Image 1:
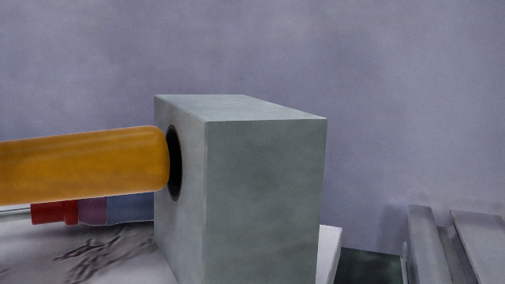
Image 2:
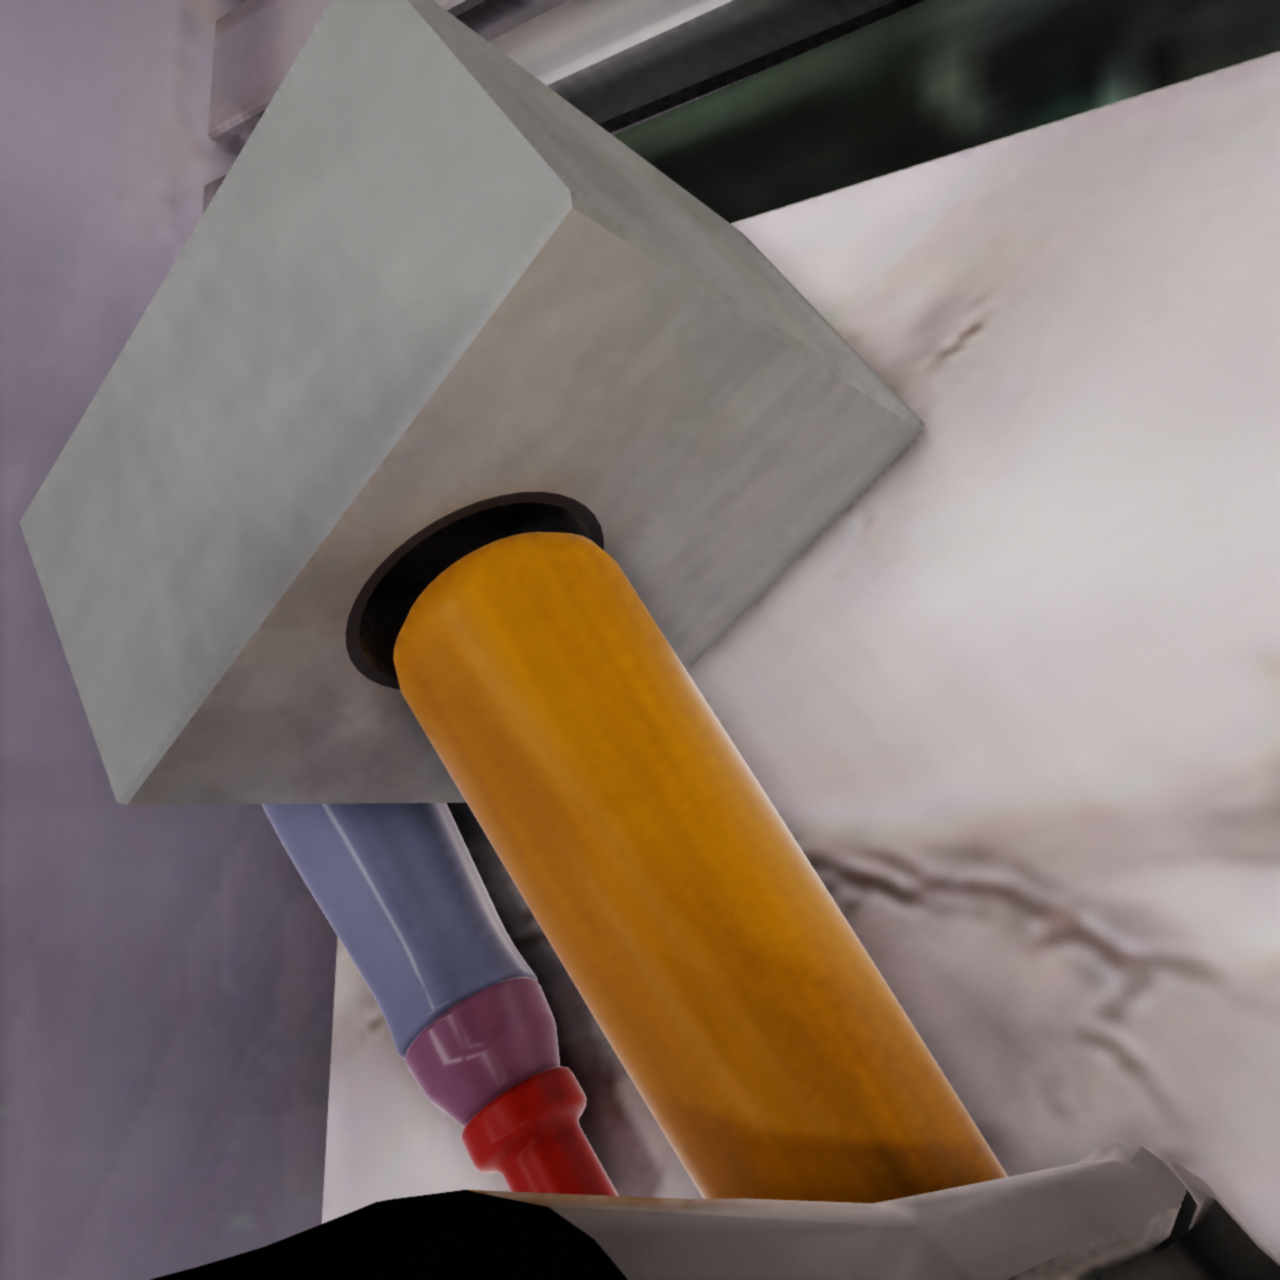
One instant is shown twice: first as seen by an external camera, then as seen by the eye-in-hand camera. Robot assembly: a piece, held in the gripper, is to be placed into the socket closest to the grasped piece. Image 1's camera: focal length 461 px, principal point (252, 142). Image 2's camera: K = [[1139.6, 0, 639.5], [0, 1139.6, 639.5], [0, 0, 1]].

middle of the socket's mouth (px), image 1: (172, 162)
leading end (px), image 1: (165, 156)
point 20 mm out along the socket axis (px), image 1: (100, 167)
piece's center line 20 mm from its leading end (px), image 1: (91, 164)
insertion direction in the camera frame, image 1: [0.92, -0.04, 0.40]
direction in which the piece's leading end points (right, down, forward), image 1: [0.93, -0.09, 0.36]
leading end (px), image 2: (490, 595)
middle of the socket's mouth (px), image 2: (480, 597)
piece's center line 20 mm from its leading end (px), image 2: (622, 809)
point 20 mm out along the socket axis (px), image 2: (600, 796)
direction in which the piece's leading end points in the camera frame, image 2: [-0.51, -0.75, 0.41]
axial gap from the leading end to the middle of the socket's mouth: 2.6 mm
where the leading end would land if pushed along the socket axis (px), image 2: (476, 571)
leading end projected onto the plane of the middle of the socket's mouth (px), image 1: (174, 156)

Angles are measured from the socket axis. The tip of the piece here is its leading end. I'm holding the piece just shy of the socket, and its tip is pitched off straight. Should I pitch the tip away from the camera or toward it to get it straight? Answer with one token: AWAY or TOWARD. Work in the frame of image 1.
AWAY

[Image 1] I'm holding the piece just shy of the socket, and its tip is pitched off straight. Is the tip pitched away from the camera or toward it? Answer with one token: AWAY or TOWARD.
TOWARD

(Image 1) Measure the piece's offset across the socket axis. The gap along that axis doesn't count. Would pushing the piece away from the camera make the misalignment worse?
No

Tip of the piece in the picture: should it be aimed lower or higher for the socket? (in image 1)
lower

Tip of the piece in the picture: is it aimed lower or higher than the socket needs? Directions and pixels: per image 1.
higher

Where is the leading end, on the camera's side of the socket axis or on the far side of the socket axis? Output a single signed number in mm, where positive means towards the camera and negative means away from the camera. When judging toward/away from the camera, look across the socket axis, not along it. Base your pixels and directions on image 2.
3.4

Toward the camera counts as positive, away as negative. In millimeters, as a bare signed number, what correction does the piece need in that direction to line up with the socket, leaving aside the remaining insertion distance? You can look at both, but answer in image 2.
-3.4

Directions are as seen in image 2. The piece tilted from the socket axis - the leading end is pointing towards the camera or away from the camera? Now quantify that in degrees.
4° towards
